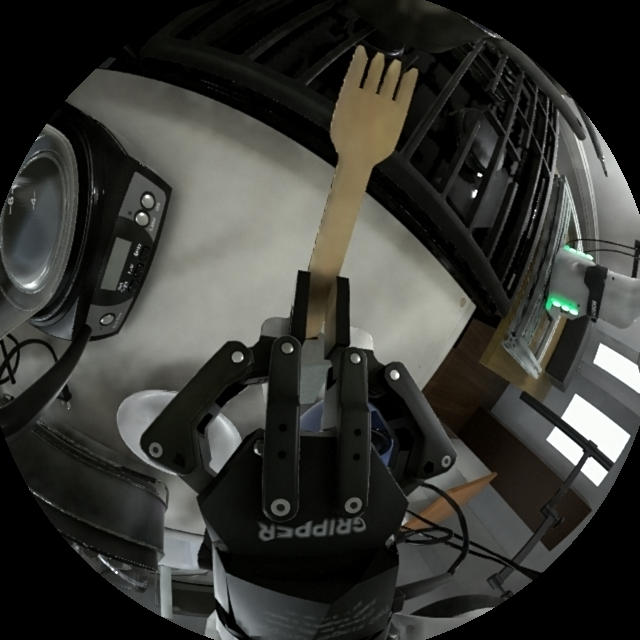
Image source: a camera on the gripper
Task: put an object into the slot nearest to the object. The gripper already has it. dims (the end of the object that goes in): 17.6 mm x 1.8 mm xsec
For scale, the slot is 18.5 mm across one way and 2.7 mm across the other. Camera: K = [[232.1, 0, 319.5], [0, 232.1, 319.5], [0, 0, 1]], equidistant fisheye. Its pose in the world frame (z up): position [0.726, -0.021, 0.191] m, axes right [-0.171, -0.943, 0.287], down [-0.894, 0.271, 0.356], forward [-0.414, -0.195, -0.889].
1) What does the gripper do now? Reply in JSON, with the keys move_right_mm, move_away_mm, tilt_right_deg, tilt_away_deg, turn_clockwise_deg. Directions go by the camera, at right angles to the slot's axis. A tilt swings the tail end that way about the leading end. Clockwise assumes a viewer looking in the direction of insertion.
{"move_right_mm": 0.0, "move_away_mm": -0.2, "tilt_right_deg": 1, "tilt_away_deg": 1, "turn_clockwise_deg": -3}
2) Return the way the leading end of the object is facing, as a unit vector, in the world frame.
[-0.87, 0.27, -0.42]
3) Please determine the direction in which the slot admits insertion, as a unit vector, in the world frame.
[-0.86, 0.29, -0.41]
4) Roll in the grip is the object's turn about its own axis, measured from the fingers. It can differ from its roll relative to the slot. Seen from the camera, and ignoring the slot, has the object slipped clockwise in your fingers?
No
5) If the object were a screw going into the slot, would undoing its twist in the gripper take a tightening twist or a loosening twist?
It would take a tightening twist of 9 degrees.
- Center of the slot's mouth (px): [305, 338]
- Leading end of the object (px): [305, 337]
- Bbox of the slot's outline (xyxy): [291, 336, 318, 339]
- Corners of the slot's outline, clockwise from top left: [291, 336], [318, 336], [318, 339], [292, 339]
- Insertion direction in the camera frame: [-0.24, 0.70, 0.67]
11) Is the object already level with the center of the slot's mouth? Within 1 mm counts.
Yes
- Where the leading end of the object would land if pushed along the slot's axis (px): [305, 338]
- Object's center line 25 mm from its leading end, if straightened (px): [313, 309]
